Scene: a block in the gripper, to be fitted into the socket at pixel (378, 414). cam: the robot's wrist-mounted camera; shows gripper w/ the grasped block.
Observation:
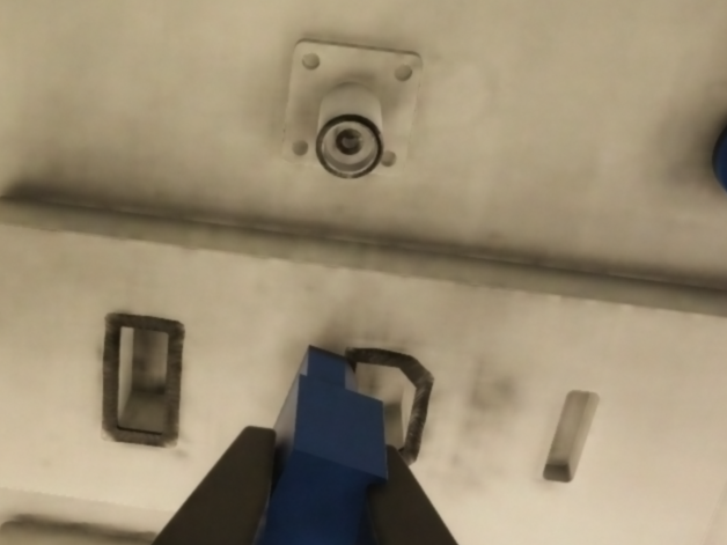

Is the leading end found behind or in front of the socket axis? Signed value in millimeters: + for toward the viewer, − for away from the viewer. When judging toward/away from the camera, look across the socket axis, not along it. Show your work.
Leading end at (316, 400), socket at (378, 414)
Gap along the axis ≈ 3.4 mm
Pushed straight in, it lands at (317, 387)
Its miss has a component of 25.9 px toward the viewer
Scale that way ≈ 5.41 px/mm
Offset = 25.9 / 5.41 = 4.8 mm
=> 4.8
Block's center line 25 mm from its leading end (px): (310, 518)
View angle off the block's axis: 35°
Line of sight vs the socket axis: 36°
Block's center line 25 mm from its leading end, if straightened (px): (308, 519)
